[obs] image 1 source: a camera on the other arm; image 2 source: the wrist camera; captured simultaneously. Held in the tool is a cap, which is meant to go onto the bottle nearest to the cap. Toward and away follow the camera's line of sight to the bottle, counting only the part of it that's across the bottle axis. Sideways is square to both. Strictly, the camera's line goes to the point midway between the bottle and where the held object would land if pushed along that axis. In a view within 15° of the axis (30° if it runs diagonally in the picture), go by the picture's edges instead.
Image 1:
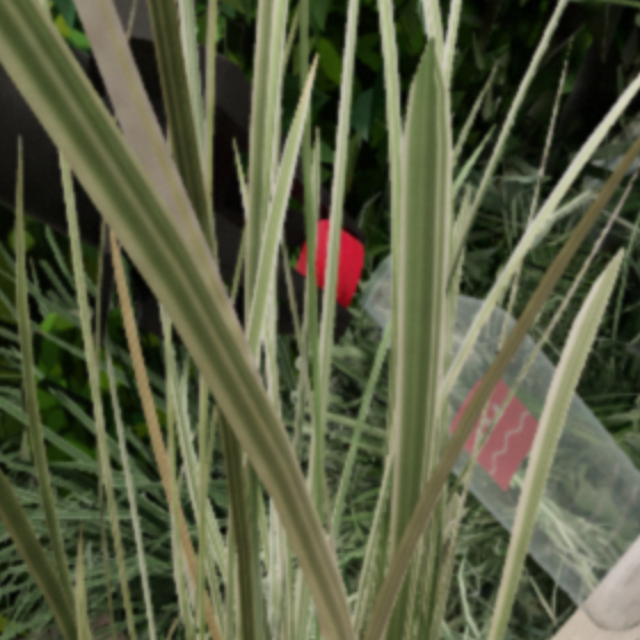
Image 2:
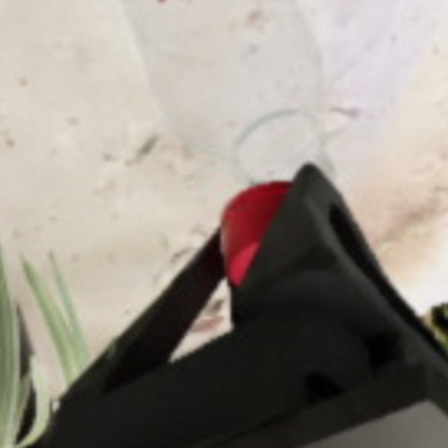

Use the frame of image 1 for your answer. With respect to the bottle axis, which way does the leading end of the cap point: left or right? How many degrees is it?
Right, 13 degrees
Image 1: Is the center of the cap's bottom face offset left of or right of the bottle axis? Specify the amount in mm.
Left, 11.7 mm
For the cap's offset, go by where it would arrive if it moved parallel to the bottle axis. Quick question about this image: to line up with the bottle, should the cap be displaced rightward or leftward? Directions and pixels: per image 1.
It should be displaced rightward.
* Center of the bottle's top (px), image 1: (380, 279)
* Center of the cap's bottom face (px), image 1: (345, 284)
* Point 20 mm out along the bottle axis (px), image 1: (345, 240)
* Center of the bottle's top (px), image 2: (298, 186)
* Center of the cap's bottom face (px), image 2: (273, 217)
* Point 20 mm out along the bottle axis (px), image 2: (324, 235)
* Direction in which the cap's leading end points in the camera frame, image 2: [-0.11, -0.80, 0.60]
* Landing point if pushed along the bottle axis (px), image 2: (261, 192)
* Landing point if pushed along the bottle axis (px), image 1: (362, 303)
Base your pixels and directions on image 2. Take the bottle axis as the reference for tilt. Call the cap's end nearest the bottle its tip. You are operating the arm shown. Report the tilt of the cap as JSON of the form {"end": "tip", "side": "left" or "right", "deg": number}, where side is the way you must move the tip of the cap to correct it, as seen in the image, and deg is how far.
{"end": "tip", "side": "left", "deg": 12}
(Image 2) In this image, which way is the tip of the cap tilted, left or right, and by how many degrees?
Right, 12 degrees
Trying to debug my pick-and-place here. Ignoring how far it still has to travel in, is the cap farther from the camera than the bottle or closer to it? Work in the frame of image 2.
Closer
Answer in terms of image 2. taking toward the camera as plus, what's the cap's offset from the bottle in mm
+5.4 mm
